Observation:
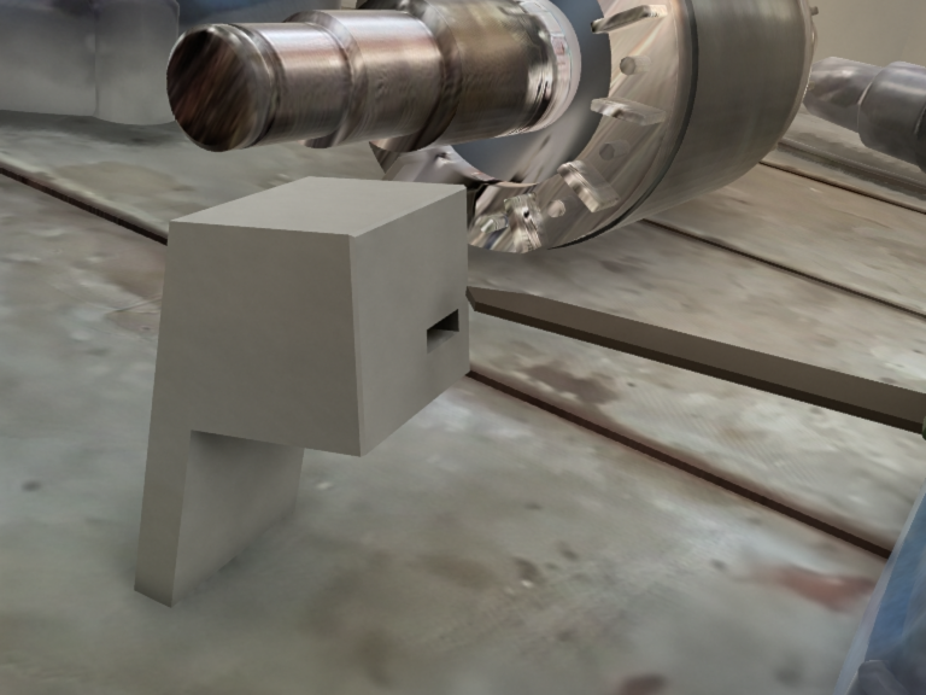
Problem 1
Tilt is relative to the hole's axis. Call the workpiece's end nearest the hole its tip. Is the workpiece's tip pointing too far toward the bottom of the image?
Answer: No
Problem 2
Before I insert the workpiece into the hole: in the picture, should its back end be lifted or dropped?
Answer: Lifted
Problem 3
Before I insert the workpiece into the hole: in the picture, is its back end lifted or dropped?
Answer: Dropped
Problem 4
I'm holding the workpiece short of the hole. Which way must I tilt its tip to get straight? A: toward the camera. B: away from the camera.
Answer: B
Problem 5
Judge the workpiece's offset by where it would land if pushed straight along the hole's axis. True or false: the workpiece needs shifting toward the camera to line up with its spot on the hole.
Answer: False
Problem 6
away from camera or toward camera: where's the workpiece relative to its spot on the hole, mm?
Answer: toward camera, 3.0 mm
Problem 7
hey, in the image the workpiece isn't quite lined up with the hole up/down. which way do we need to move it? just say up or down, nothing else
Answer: down
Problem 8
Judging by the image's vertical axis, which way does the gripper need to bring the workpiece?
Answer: Down
